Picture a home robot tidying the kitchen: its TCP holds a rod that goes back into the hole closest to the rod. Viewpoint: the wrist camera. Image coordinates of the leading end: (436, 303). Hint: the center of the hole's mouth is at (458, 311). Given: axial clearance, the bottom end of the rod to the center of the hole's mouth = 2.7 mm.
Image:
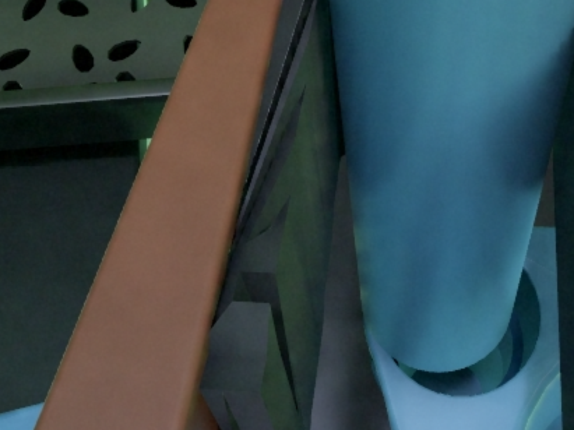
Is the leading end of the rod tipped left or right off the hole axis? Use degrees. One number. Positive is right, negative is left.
-1

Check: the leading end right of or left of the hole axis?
left

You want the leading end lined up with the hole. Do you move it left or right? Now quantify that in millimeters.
right, 2.8 mm

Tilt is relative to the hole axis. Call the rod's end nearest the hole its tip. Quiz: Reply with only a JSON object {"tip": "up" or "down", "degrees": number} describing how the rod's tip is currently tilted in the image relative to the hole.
{"tip": "down", "degrees": 12}

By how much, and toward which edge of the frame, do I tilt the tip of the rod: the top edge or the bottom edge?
12° toward the top edge
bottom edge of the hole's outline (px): (462, 396)
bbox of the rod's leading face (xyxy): [362, 238, 510, 376]
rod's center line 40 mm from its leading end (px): (449, 92)
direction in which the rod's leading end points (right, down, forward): [0.02, 0.65, 0.76]
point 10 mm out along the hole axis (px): (462, 289)
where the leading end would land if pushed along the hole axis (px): (435, 309)
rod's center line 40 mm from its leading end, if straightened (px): (445, 180)
